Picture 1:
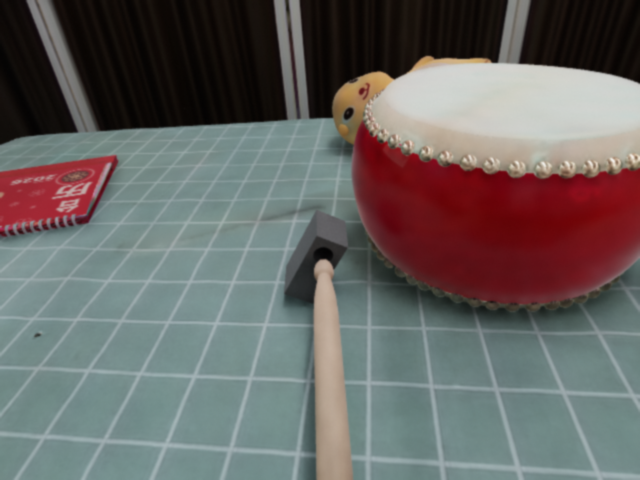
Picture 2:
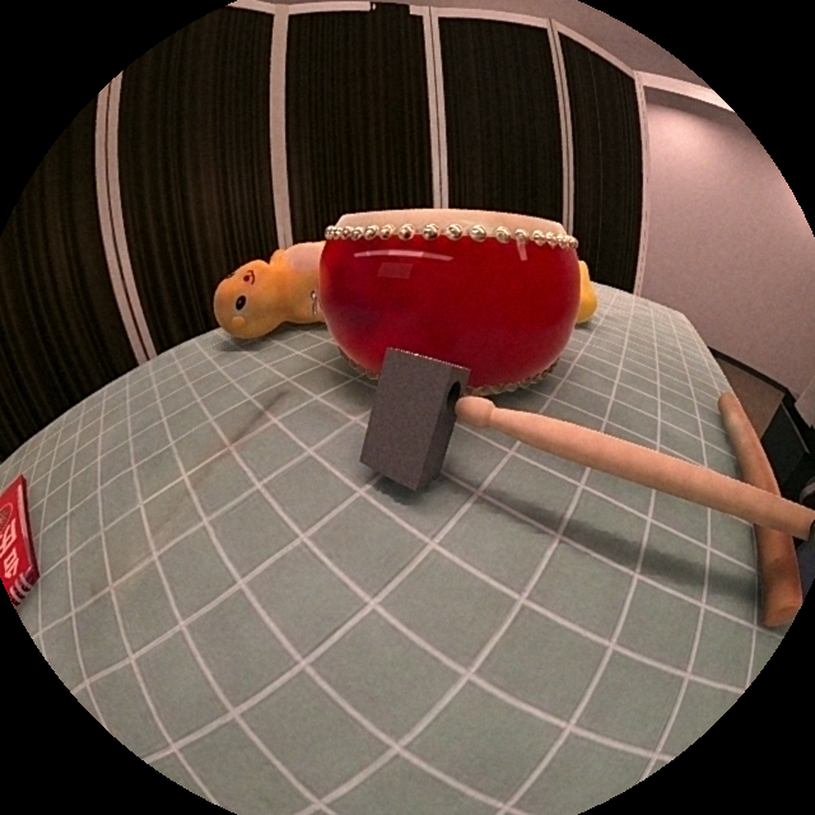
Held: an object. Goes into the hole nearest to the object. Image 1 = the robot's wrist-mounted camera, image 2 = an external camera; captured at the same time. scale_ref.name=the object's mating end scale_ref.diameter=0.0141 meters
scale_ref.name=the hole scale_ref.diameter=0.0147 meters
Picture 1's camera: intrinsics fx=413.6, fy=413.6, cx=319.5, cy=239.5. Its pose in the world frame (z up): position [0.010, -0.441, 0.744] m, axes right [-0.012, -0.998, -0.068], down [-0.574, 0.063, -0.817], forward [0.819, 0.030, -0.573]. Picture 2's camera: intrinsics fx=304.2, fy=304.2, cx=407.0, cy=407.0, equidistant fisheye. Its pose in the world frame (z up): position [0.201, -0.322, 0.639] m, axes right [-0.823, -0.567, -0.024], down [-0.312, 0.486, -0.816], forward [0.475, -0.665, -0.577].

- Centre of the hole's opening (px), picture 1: [323, 255]
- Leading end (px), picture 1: [323, 262]
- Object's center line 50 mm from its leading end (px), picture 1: [325, 309]
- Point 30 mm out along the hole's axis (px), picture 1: [323, 282]
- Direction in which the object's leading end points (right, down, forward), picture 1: [-0.03, -0.55, 0.83]
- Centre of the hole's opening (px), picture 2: [453, 395]
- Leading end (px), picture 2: [456, 405]
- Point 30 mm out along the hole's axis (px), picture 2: [512, 415]
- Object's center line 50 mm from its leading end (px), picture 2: [557, 437]
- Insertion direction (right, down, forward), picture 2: [-0.82, -0.31, 0.47]
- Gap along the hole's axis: 2 mm
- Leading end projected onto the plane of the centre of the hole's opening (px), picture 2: [452, 404]
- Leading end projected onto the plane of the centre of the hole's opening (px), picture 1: [323, 260]

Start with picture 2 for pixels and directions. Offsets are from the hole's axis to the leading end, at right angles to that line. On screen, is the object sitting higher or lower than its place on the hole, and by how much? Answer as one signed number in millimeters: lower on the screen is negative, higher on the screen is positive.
-4 mm

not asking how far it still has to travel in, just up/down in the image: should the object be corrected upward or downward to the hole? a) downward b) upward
b

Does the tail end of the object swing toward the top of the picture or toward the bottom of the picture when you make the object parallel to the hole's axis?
Down

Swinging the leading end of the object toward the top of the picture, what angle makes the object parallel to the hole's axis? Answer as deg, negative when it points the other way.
+1.8

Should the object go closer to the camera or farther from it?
Closer

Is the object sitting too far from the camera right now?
Yes

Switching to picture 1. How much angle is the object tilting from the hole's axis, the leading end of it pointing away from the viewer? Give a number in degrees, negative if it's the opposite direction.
+1.6

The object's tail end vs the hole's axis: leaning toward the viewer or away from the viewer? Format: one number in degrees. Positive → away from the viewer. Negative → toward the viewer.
-1.6
